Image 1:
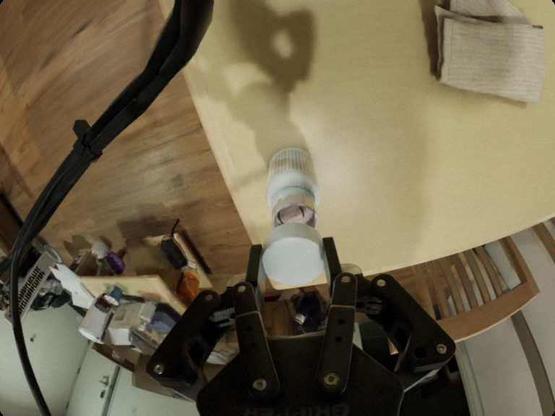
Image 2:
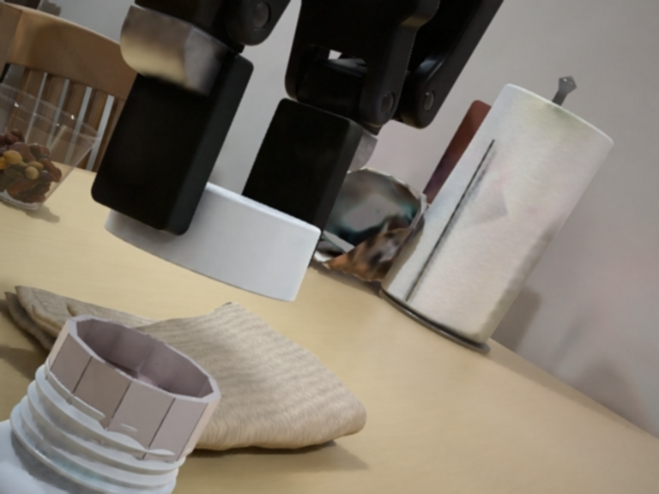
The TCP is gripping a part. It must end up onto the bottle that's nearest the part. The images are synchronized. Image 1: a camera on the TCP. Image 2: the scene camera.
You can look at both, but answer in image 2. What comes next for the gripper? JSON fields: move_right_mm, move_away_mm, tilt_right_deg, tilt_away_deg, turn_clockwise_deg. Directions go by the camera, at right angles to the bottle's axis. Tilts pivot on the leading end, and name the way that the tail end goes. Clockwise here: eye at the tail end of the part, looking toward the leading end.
{"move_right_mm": -1.1, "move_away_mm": 3.5, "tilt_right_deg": 6, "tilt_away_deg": -5, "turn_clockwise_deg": 0}
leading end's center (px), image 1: (293, 247)
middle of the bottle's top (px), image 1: (295, 222)
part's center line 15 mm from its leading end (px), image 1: (294, 261)
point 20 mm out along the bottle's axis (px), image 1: (296, 239)
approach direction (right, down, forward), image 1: [0.03, -0.60, 0.80]
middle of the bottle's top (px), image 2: (145, 356)
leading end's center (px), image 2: (200, 263)
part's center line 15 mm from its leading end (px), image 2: (225, 200)
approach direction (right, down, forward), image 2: [-0.47, 0.87, 0.11]
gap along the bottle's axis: 25.2 mm
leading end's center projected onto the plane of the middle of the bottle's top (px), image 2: (147, 362)
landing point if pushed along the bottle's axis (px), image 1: (292, 225)
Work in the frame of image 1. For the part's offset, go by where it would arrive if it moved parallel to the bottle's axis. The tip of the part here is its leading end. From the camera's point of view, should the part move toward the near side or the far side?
Toward the near side.
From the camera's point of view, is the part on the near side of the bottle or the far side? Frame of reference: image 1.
The far side.
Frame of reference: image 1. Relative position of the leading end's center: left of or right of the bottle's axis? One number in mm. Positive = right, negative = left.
-2.0
